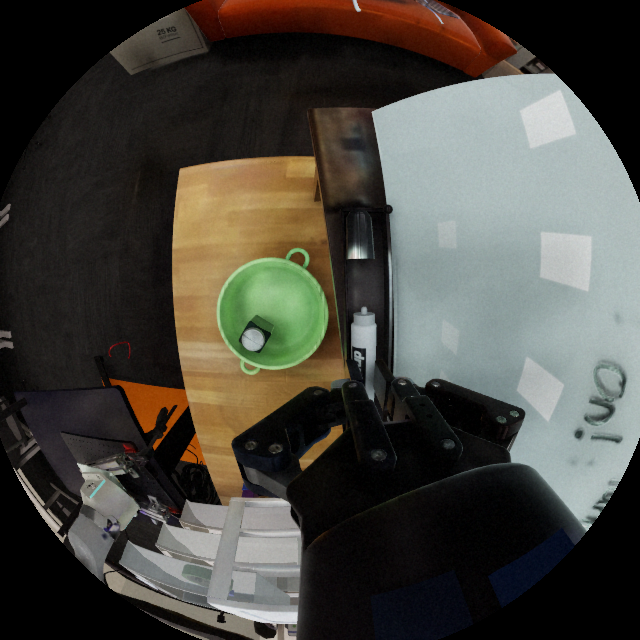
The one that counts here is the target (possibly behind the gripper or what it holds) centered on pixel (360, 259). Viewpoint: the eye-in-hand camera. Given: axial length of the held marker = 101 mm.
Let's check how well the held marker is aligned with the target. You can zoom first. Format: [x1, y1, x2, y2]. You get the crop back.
[290, 230, 450, 390]
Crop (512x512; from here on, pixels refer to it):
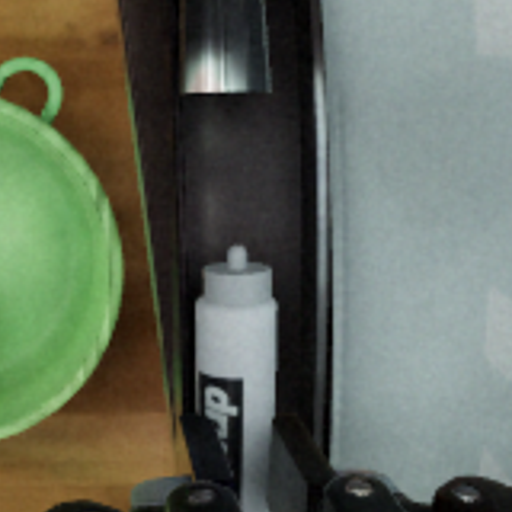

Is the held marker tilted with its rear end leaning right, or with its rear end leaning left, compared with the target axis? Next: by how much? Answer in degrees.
right, 0.2°
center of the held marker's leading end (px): [236, 244]
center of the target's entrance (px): [226, 93]
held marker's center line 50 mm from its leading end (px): [236, 461]
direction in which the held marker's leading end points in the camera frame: [-0.05, -0.98, -0.21]
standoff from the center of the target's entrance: 32.0 mm
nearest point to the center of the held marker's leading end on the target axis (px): [229, 244]
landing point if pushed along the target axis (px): [233, 92]
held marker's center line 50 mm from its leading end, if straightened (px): [235, 462]
